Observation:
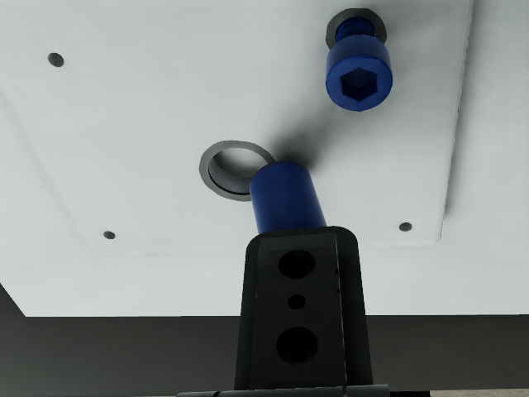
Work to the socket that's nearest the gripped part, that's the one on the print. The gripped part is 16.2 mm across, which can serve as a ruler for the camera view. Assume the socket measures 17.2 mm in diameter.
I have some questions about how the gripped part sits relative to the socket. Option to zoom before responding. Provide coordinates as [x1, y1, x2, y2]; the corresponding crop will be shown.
[180, 50, 450, 320]
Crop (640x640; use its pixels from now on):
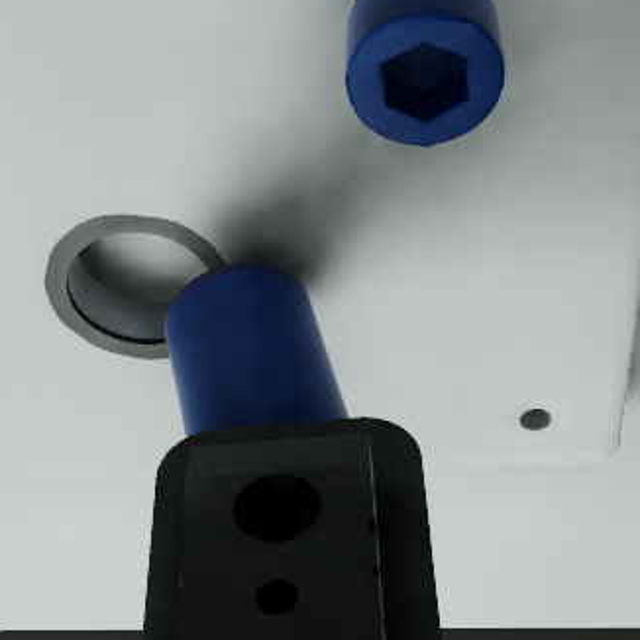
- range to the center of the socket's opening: 15.0 cm
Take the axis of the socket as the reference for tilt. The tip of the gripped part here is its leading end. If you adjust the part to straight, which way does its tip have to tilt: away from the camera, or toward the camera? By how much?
Toward the camera, 4 degrees
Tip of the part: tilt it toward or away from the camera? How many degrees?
Toward, 4°
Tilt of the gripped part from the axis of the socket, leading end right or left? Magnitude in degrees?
13° left
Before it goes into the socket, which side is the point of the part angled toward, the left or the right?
It's angled toward the left.
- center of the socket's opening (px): (140, 290)
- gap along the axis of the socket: 5.7 mm
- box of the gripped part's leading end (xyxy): [164, 259, 310, 372]
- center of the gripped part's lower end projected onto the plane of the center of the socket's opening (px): (240, 283)
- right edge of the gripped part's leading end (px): (309, 317)
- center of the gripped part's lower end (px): (237, 318)
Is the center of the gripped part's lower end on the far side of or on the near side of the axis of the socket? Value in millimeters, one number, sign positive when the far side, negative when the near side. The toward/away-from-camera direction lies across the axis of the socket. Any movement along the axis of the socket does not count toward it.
-3.0
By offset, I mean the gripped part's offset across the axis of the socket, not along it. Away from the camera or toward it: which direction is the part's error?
Toward the camera.
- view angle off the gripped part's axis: 42°
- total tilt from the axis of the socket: 13°
